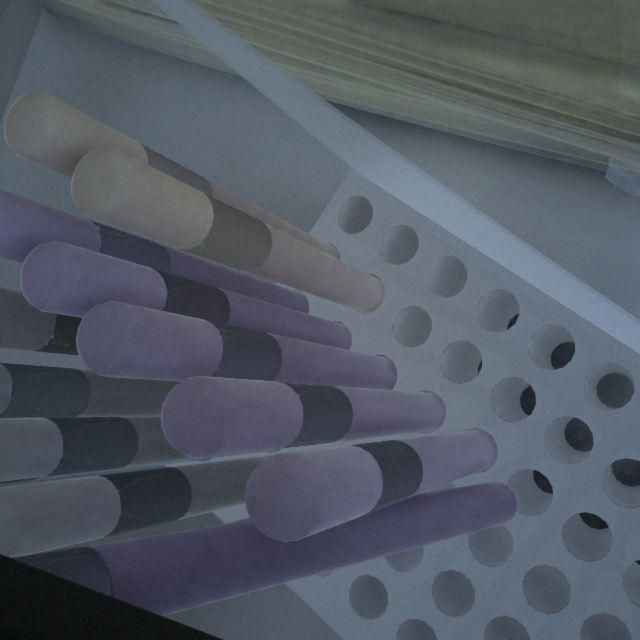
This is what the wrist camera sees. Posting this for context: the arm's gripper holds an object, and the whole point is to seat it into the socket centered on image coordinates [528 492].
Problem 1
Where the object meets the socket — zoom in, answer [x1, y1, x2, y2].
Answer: [420, 420, 570, 570]
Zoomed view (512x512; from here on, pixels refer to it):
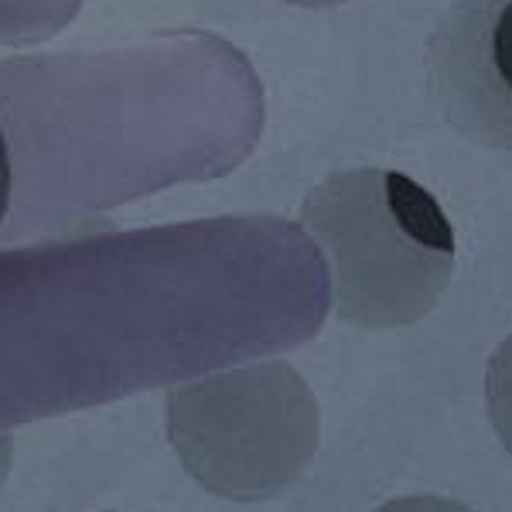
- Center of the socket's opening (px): (371, 247)
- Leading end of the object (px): (273, 281)
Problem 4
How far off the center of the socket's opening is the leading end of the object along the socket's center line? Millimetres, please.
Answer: Can't tell exactly from nearly end-on: about 0 to 17 mm. A side view would help.
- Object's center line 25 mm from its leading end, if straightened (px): (188, 337)
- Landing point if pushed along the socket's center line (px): (283, 275)
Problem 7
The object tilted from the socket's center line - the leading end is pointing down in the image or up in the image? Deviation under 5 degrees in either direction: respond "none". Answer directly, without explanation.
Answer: none
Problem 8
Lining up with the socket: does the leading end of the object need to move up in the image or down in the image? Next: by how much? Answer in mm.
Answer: Up, 2 mm
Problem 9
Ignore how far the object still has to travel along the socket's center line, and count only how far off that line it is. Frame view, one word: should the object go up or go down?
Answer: up
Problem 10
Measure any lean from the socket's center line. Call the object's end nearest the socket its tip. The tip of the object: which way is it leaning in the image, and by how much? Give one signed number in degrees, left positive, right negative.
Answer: -15.0°
